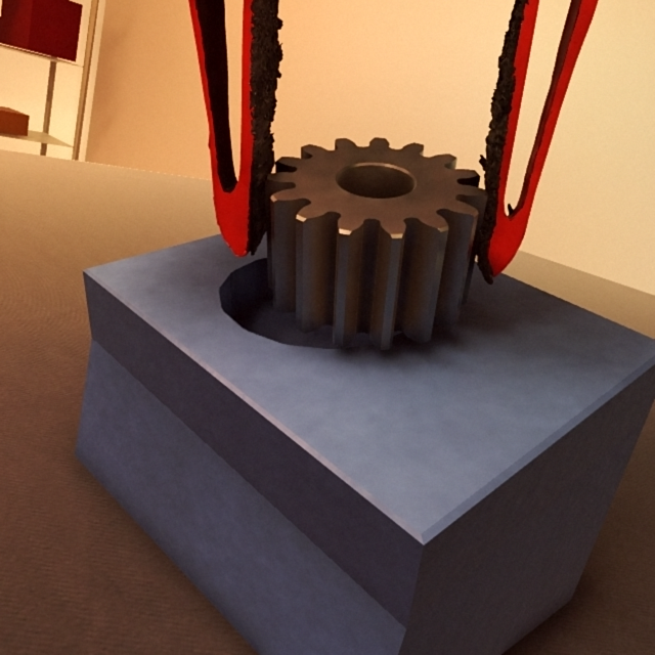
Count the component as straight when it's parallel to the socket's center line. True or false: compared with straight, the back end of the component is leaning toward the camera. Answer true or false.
true
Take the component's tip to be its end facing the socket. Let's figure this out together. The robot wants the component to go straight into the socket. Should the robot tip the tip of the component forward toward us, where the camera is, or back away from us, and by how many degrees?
Forward toward us, 7 degrees.
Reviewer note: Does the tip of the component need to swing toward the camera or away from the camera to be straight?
The tip needs to swing 7° toward the camera.
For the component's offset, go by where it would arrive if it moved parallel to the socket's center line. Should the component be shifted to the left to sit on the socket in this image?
Yes
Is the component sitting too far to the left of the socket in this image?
No
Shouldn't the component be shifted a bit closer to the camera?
No
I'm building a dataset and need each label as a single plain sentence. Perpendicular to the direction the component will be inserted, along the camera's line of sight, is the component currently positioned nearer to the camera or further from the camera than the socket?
It is positioned nearer to the camera.
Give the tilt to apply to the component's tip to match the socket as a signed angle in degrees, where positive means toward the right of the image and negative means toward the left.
-2°
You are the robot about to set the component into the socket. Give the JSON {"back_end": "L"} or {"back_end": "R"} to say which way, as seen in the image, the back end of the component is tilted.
{"back_end": "L"}
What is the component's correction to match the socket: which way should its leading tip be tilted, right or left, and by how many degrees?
Left, 2 degrees
